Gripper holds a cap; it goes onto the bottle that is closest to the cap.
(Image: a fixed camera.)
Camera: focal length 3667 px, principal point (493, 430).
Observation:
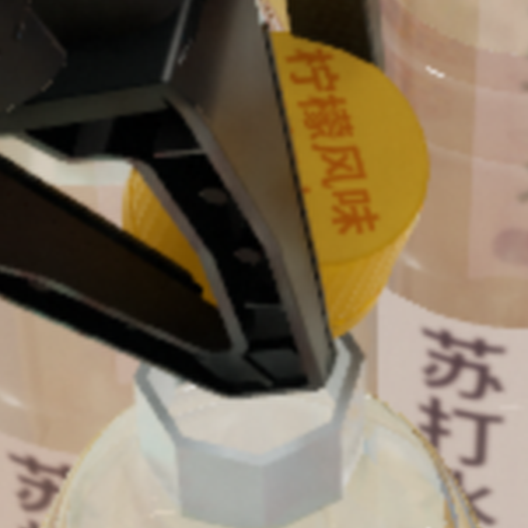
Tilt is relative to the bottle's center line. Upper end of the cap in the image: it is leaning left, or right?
right
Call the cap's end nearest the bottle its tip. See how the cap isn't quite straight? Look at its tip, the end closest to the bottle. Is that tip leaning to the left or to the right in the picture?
Left
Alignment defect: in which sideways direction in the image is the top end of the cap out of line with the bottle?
Right
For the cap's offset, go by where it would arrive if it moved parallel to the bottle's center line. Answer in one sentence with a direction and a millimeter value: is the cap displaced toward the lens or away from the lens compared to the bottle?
It is displaced 15 mm away from the lens.
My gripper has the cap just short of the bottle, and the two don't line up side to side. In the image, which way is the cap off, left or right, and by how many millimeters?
Right, 2 mm
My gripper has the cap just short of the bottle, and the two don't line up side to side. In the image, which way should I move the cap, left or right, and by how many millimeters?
Left, 2 mm
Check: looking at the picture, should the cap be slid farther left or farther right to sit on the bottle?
Farther left
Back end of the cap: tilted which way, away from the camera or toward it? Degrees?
Toward the camera, 5°
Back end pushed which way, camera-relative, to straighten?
Away from the camera.
